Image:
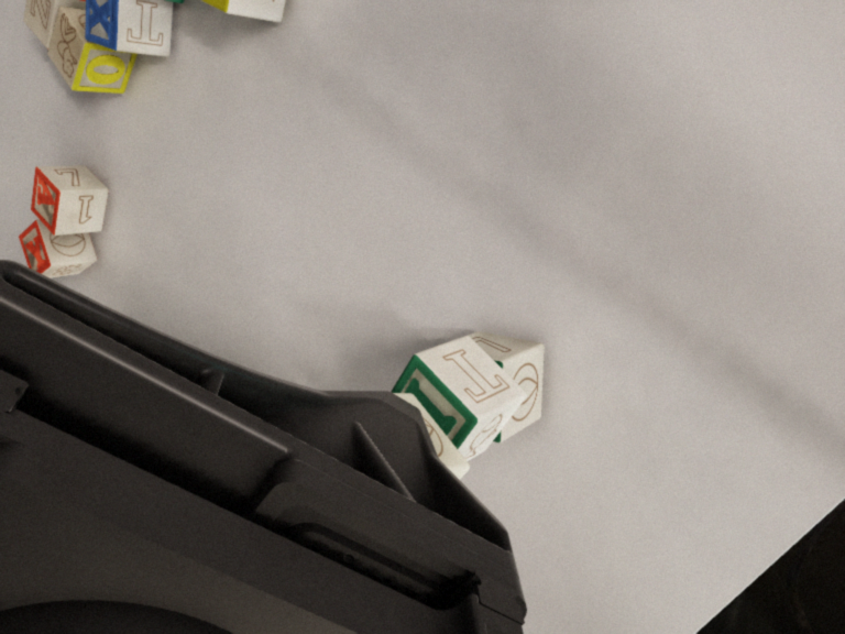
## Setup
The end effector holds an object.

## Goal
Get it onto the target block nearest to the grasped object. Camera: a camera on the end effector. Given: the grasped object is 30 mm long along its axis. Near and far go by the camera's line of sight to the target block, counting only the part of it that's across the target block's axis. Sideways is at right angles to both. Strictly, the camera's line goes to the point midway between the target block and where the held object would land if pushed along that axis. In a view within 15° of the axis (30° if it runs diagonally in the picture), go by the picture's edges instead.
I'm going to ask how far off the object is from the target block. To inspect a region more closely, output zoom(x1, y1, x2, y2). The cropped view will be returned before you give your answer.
zoom(270, 290, 580, 600)
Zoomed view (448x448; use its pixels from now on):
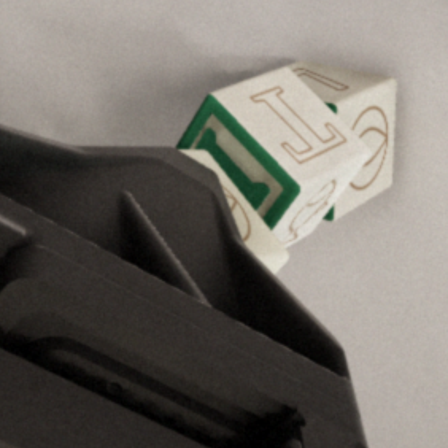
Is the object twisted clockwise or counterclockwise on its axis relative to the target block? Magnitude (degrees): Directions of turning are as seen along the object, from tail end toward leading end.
0°
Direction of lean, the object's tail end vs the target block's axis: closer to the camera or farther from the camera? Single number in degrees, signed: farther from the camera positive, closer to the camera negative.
-12
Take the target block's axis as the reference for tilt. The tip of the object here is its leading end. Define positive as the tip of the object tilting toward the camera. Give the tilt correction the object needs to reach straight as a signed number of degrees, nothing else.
12
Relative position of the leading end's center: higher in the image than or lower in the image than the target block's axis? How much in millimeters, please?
Lower, 10 mm
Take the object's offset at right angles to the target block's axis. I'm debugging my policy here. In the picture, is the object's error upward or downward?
Downward
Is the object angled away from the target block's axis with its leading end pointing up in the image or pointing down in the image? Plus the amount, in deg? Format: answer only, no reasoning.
Down, 13°
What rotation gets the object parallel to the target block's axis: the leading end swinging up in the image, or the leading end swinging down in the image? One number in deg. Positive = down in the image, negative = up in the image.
-13
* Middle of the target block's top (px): [222, 186]
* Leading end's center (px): [205, 249]
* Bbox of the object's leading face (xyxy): [126, 147, 294, 354]
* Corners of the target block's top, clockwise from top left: [207, 90], [302, 189], [237, 279], [150, 183]
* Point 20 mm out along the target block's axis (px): [162, 215]
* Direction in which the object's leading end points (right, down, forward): [0.56, 0.10, 0.82]
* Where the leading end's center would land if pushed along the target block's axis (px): [242, 229]
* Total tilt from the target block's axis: 17°
